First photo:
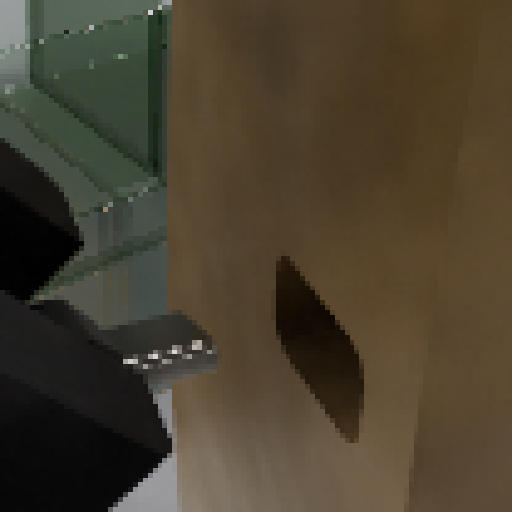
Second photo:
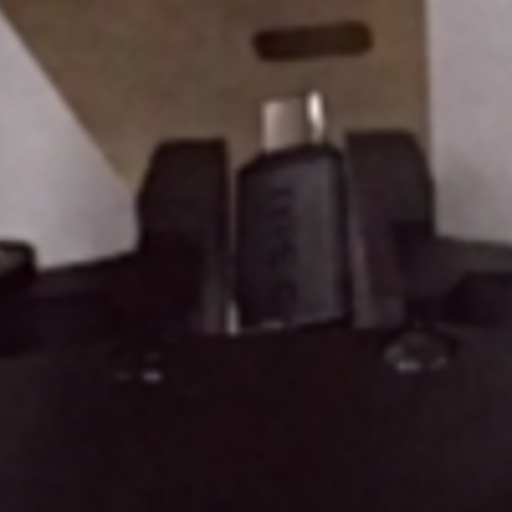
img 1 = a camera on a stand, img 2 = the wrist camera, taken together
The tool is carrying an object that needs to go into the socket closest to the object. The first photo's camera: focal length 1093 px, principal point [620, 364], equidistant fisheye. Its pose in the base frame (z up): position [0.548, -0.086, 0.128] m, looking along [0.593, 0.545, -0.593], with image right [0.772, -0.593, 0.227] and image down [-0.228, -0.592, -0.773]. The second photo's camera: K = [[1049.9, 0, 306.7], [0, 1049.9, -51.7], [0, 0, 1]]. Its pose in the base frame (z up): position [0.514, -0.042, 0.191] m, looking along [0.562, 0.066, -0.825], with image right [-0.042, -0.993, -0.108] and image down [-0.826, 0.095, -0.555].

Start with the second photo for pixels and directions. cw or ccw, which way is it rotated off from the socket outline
ccw
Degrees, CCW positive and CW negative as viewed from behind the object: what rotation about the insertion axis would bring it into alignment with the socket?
-19°
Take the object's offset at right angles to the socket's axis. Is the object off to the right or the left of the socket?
It's off to the left.
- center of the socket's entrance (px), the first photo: [315, 346]
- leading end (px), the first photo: [199, 339]
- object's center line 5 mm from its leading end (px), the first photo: [131, 356]
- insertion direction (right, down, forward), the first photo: [0.77, -0.23, 0.59]
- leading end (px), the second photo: [292, 99]
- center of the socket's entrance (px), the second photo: [312, 43]
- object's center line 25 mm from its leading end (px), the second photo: [300, 321]
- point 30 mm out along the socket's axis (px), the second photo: [325, 294]
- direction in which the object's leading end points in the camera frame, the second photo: [-0.04, -0.83, 0.56]
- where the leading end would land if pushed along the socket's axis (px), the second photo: [290, 41]
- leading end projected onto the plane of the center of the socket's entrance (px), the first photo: [300, 315]
